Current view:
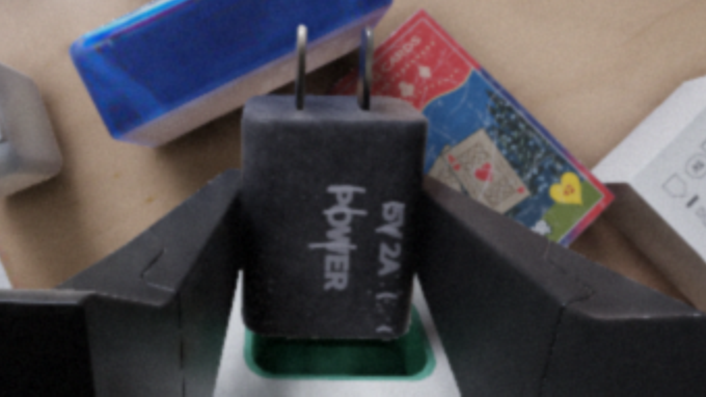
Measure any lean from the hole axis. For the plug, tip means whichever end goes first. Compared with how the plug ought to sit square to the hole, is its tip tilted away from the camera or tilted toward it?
Toward it
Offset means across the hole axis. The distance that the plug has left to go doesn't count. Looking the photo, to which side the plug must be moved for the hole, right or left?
Right
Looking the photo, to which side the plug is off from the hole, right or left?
Left
